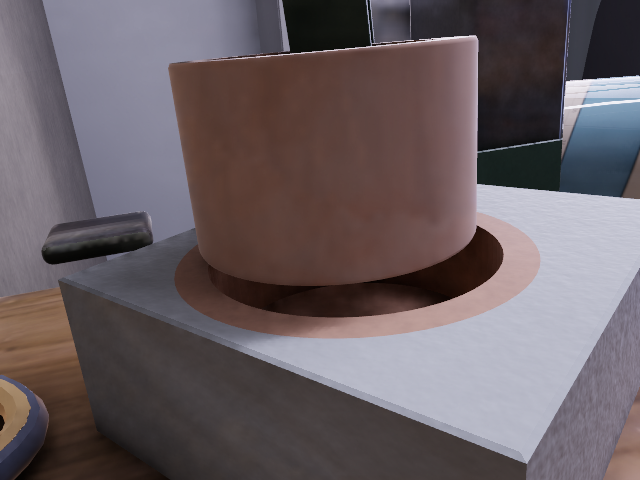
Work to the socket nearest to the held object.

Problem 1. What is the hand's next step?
Move the held object 4.4 mm to the right and 6.2 mm toward the viewer. Then slide it straight in.
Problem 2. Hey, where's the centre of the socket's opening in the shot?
[352, 249]
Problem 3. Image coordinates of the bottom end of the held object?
[335, 229]
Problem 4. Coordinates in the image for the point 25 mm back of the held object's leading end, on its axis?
[329, 144]
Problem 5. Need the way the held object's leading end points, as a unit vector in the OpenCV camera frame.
[0.09, 0.94, 0.33]
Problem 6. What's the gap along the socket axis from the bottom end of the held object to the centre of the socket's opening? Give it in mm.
4.2 mm
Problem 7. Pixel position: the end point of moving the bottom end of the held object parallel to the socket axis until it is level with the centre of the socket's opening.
[336, 243]
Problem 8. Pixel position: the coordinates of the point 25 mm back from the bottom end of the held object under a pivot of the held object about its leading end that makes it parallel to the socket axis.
[329, 144]
